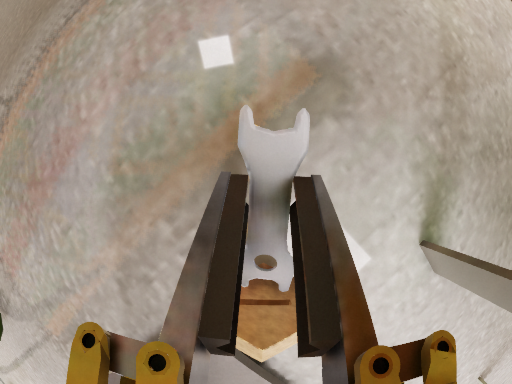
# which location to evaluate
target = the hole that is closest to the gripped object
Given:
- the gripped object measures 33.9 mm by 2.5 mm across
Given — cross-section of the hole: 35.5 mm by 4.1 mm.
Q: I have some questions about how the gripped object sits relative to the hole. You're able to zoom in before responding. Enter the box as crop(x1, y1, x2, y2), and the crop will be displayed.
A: crop(100, 70, 370, 340)
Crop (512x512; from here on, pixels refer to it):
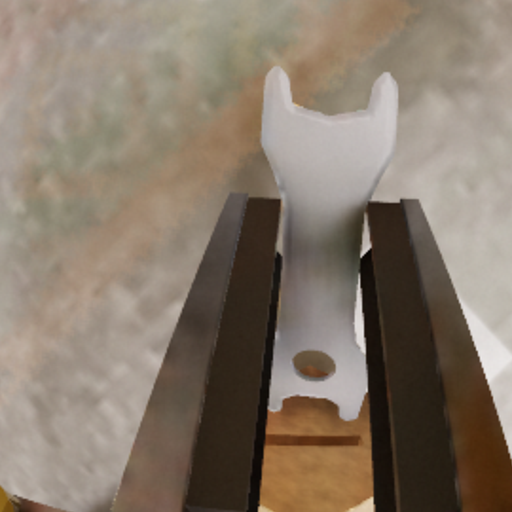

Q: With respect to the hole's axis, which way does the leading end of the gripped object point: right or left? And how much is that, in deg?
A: left, 1 degree

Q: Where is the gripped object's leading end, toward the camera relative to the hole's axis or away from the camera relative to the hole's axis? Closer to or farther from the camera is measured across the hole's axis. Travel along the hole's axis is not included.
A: away

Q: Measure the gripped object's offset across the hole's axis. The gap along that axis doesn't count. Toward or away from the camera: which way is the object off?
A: Away from the camera

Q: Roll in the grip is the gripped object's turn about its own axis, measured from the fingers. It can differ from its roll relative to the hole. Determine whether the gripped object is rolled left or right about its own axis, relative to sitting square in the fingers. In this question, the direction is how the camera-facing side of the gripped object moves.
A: left

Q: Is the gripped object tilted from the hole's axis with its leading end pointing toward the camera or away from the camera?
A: toward

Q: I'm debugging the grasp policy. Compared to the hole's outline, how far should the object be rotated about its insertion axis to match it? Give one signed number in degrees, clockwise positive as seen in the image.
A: -7°

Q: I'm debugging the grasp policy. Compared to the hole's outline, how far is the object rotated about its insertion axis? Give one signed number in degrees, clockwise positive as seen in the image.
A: 7°
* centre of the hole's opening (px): (309, 440)
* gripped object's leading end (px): (310, 415)
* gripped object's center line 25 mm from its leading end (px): (314, 362)
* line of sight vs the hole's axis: 27 degrees
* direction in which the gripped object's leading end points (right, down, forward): [-0.03, 0.89, 0.46]
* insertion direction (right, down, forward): [-0.01, 0.81, 0.59]
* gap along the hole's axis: 2.6 mm
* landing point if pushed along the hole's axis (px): (309, 419)
